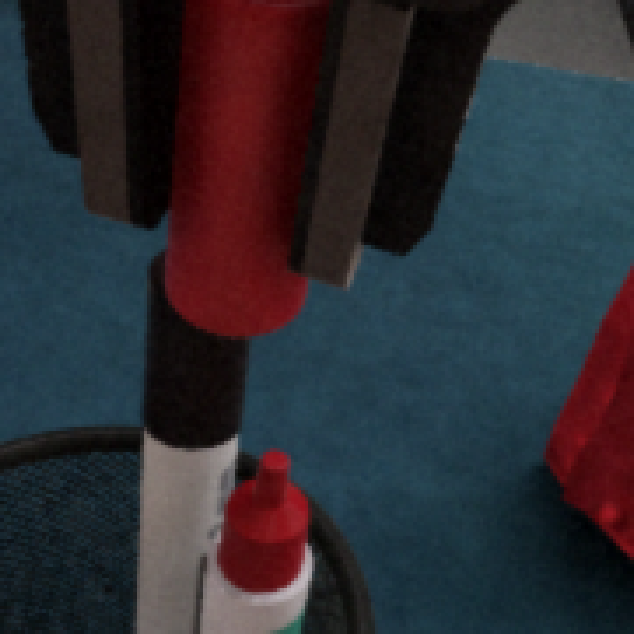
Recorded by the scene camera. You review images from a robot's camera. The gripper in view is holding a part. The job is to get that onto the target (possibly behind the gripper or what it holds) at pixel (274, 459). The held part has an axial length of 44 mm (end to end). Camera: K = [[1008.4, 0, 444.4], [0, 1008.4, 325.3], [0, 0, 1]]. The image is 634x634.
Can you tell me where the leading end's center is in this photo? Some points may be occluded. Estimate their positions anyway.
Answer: (236, 285)
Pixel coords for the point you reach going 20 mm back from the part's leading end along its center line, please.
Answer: (248, 162)
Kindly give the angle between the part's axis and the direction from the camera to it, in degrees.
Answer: 43.2
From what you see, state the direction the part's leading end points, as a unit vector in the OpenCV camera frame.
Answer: [-0.21, 0.65, 0.73]
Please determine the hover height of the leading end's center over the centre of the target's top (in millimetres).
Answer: 28
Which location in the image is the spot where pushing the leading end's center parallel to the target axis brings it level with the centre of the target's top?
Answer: (229, 437)
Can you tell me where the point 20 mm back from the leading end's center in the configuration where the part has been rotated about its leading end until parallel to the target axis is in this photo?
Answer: (243, 146)
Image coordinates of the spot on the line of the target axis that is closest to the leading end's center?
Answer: (289, 308)
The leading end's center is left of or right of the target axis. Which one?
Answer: Left
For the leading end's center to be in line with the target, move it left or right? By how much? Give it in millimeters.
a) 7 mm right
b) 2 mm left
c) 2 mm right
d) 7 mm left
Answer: a
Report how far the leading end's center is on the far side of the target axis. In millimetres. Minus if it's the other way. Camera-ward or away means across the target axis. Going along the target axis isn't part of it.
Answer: 4
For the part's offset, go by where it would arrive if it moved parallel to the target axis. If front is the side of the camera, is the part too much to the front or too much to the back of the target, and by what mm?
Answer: Too much to the back, 4 mm.
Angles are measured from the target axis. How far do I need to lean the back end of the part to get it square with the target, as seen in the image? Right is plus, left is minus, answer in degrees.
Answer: -1.8°
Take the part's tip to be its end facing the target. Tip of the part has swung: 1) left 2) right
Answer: 1
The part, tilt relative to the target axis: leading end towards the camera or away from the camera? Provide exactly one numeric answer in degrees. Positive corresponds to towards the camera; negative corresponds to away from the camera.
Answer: -8.7
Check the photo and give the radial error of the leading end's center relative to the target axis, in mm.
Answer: 8
